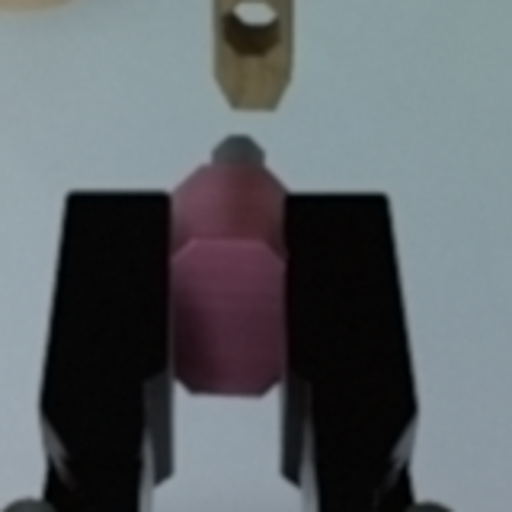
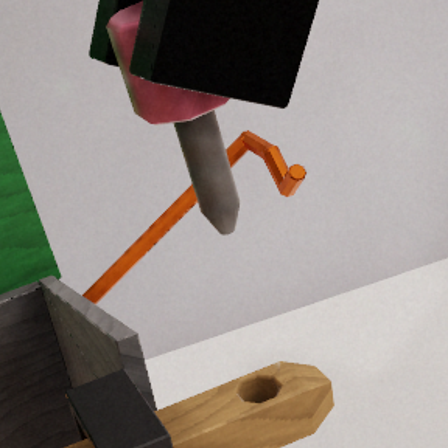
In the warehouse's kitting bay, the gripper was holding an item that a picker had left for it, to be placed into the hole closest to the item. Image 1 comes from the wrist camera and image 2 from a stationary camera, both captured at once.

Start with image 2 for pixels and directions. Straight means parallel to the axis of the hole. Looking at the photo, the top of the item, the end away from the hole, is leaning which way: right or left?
left

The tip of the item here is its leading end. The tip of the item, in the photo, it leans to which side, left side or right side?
right

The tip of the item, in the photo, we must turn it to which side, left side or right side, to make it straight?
left
